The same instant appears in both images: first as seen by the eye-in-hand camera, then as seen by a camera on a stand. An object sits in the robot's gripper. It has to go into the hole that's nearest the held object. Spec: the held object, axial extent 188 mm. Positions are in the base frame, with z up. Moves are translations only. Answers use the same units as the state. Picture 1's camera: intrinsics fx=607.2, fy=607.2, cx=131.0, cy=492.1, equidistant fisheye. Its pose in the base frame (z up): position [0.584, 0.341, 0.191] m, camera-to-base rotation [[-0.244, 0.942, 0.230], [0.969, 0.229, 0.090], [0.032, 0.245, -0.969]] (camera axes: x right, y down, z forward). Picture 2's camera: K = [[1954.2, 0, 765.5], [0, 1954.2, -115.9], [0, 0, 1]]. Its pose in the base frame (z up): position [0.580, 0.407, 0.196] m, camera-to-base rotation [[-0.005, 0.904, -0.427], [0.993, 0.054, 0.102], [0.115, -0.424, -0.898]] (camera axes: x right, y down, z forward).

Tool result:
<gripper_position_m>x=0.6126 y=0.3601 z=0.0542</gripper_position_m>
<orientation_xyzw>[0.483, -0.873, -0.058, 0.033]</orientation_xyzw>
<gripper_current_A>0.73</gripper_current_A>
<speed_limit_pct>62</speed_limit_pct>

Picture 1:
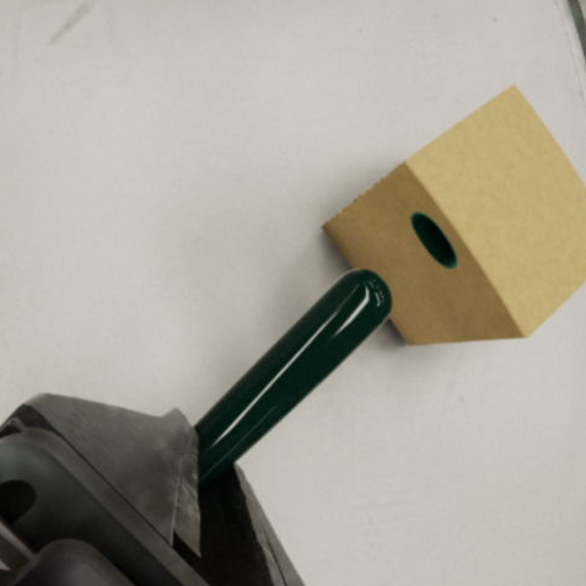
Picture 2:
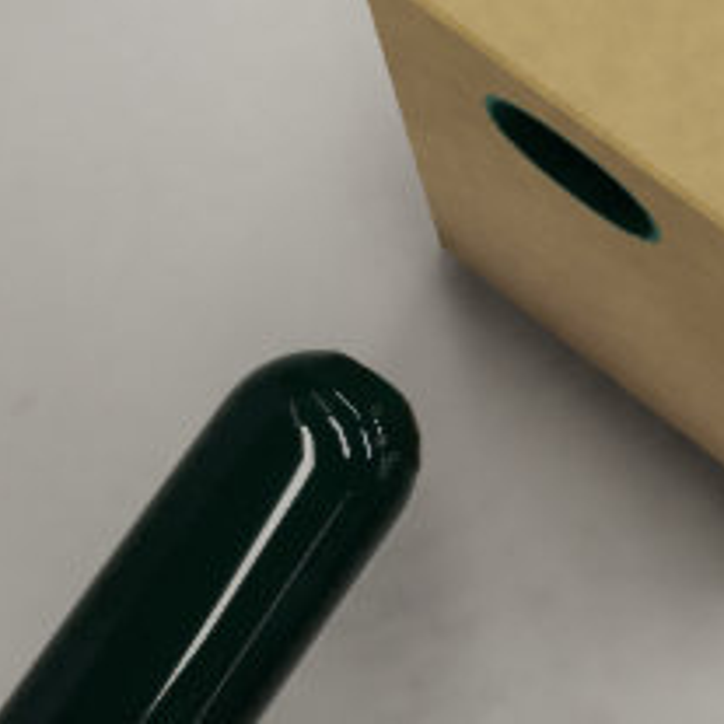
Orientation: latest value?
[0.483, -0.873, -0.058, 0.033]
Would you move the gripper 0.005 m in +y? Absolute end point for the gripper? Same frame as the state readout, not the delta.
x=0.6126 y=0.3651 z=0.0542
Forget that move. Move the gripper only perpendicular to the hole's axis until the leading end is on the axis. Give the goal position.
x=0.6132 y=0.3609 z=0.0513
